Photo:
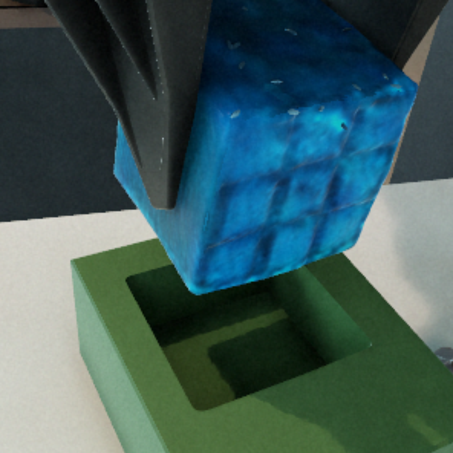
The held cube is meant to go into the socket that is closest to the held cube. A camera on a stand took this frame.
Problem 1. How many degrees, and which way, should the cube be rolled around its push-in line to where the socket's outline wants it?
3.2° clockwise.

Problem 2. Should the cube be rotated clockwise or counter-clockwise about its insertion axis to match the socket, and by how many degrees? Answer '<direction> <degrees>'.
clockwise 3.2

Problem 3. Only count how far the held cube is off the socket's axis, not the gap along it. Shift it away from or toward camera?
Toward

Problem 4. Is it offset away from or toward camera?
Away

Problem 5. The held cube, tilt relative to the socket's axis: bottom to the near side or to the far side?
far side

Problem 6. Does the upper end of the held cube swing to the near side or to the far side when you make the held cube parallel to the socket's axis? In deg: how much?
3.9° to the far side

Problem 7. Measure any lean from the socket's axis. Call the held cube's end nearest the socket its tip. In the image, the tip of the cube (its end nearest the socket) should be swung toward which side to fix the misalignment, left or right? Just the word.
right

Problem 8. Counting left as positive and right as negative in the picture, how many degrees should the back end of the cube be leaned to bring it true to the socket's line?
6.0°

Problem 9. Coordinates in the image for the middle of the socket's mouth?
(245, 311)

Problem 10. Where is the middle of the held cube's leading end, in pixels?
(234, 210)

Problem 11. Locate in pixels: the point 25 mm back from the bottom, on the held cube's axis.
(250, 149)

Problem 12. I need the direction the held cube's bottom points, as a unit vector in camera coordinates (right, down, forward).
[-0.18, 0.66, 0.73]

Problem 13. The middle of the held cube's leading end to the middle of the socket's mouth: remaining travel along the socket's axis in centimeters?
3.5 cm

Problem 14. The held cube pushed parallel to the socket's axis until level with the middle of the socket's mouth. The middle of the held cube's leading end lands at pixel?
(225, 288)

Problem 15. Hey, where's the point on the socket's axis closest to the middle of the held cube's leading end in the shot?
(256, 233)

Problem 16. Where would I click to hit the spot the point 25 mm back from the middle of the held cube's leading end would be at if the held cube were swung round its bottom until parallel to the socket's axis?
(242, 144)

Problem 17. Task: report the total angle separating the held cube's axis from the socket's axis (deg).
7.2
